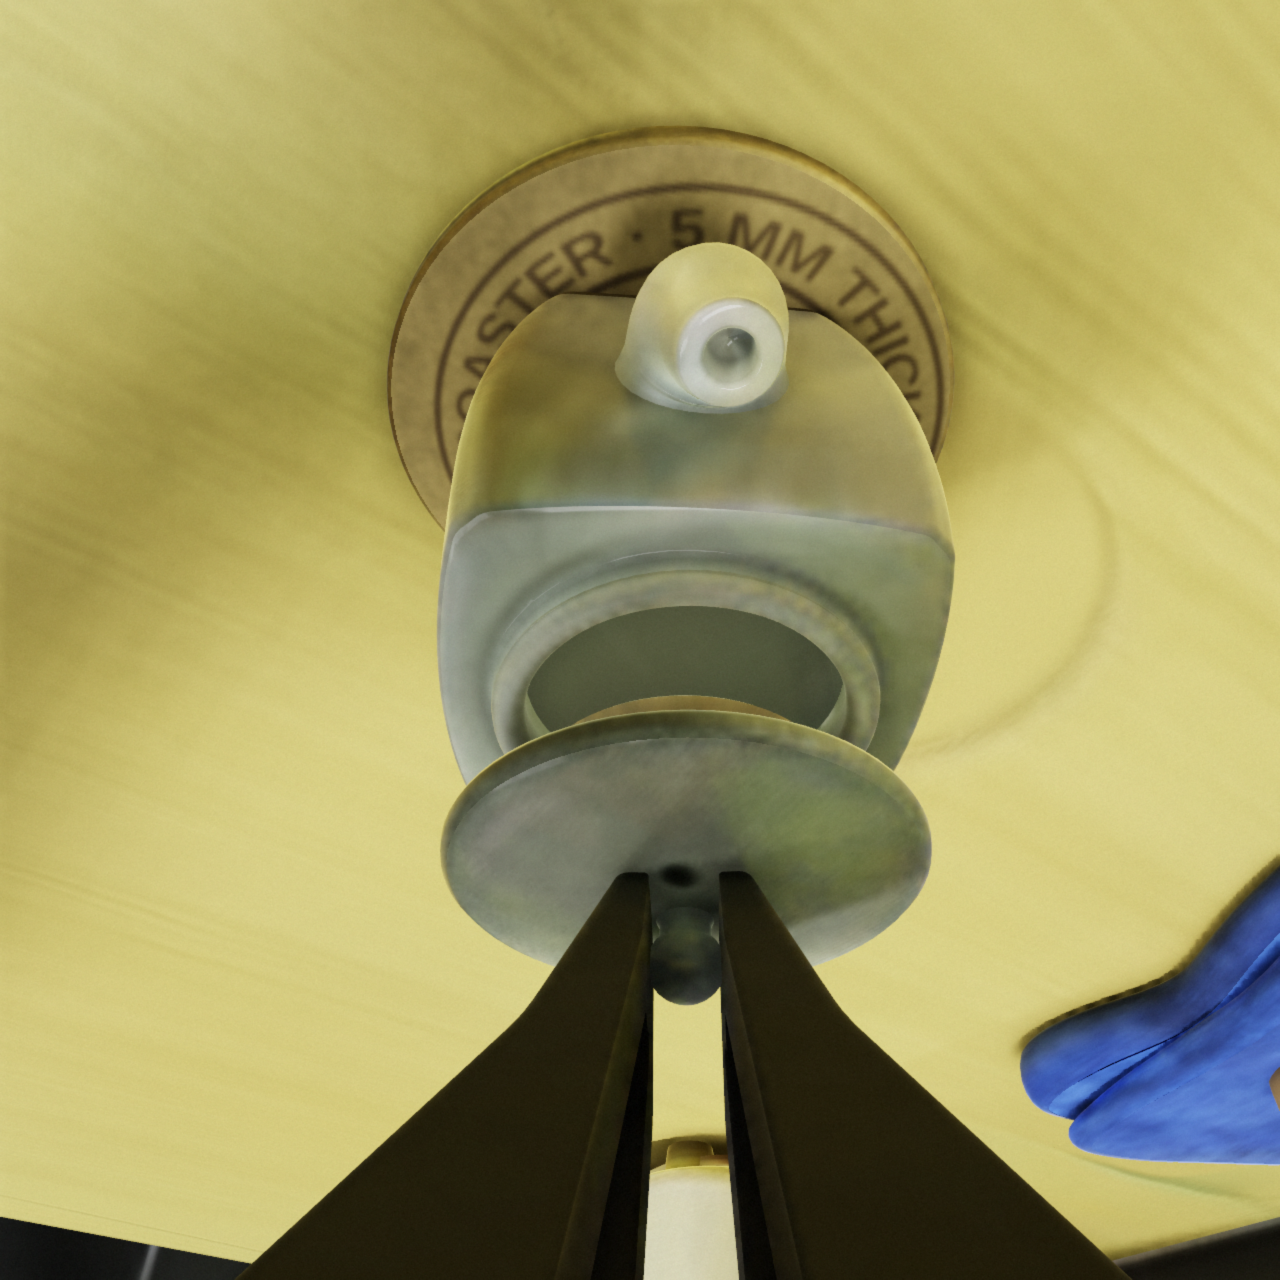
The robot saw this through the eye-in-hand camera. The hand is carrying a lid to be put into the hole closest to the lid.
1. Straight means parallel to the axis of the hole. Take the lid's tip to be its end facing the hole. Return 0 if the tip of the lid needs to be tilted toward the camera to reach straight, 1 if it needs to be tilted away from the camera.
1
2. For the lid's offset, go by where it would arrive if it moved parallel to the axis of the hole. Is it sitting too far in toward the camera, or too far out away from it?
Too far out away from it
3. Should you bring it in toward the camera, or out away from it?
In toward the camera
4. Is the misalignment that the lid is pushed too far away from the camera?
Yes
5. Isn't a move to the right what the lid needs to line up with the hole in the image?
Yes
